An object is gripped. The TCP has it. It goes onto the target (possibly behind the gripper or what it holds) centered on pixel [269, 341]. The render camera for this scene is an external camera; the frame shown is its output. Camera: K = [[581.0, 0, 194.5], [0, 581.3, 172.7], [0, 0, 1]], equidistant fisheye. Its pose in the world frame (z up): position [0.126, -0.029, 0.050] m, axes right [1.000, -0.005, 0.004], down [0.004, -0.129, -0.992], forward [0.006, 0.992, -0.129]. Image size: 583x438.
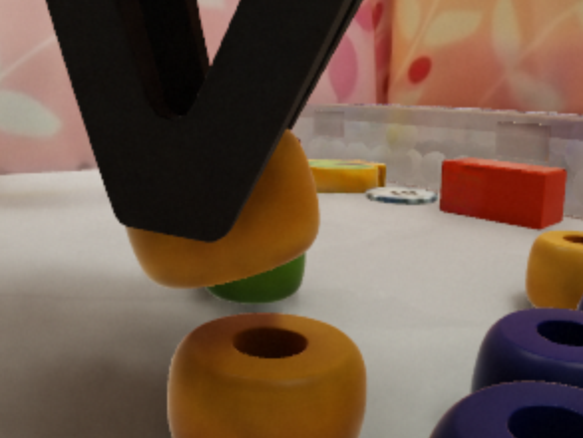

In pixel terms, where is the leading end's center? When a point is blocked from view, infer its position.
(235, 264)
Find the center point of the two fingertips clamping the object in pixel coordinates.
(196, 208)
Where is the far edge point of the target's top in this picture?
(268, 309)
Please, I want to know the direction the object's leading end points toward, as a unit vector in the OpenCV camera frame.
[0.26, 0.97, 0.02]
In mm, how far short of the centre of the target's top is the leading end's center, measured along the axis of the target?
8.6 mm
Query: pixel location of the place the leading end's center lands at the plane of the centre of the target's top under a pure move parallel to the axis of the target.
(234, 317)
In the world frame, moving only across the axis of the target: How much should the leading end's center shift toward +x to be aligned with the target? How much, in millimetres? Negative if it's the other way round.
4.3
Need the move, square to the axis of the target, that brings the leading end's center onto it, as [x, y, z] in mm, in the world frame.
[4.3, -9.3, 0.0]
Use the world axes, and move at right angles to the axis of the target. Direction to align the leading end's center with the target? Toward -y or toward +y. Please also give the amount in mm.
9.3 mm -y
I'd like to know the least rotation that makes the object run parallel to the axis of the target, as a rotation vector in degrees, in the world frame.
[6, 15, 0]
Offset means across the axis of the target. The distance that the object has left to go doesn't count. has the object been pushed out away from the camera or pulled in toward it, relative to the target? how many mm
pushed out away from the camera, 8.7 mm
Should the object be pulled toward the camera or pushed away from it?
pulled
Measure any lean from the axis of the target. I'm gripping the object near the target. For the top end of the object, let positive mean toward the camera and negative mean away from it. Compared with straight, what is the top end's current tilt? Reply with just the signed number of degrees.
-4
